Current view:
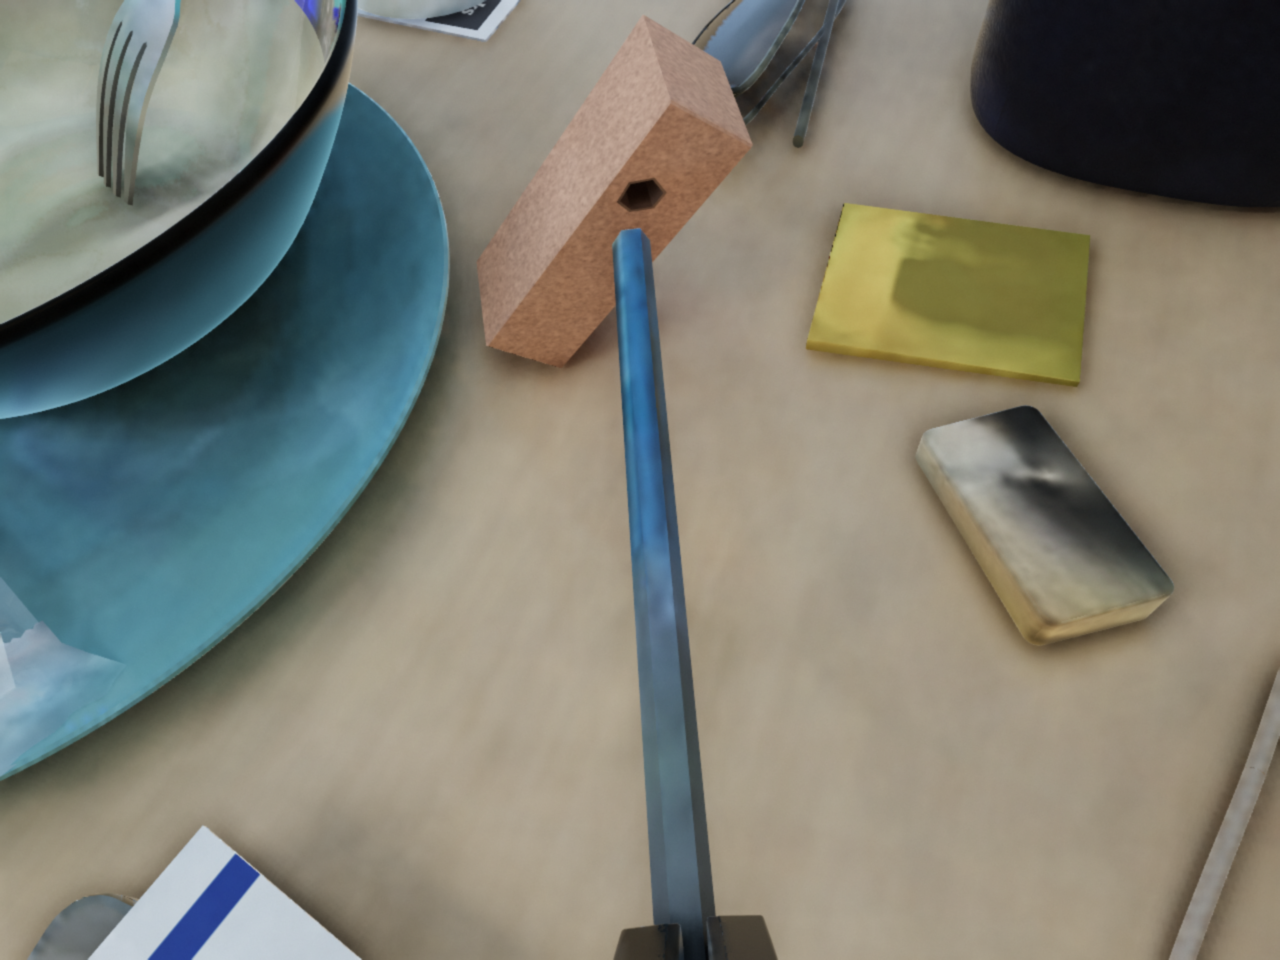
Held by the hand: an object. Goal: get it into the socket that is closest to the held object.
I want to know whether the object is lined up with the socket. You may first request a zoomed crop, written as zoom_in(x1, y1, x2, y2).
zoom_in(460, 80, 750, 370)
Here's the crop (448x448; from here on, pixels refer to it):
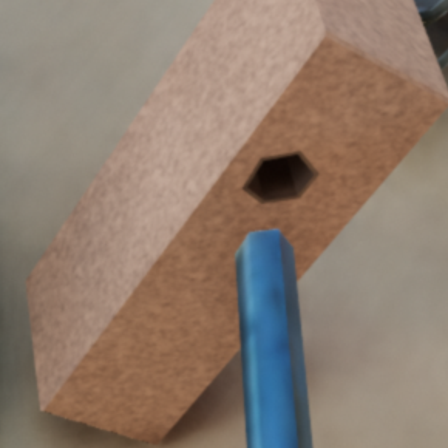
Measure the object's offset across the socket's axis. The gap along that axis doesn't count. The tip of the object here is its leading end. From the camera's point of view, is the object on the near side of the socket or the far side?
The near side.
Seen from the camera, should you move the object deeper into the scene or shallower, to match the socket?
Deeper
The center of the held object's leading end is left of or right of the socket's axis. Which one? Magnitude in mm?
left, 4.6 mm
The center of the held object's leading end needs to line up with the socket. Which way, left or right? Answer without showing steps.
right
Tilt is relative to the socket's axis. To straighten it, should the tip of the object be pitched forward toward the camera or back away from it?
The tip should be pitched forward toward the camera.
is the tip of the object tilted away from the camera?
yes
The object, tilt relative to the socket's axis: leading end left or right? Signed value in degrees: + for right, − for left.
6
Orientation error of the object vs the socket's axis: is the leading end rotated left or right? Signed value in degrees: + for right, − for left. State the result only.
6
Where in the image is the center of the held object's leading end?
x=264, y=245
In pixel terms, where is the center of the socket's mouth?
x=281, y=178
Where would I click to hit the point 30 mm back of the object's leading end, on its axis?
x=277, y=416
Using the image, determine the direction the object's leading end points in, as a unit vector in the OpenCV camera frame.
[-0.06, -0.83, 0.56]
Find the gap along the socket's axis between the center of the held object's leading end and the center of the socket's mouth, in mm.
20.7 mm
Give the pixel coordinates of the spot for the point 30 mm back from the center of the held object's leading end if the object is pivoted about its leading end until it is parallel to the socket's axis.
x=307, y=420
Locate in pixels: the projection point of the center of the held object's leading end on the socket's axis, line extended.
x=308, y=279
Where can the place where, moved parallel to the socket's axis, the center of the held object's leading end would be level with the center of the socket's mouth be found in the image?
x=238, y=142
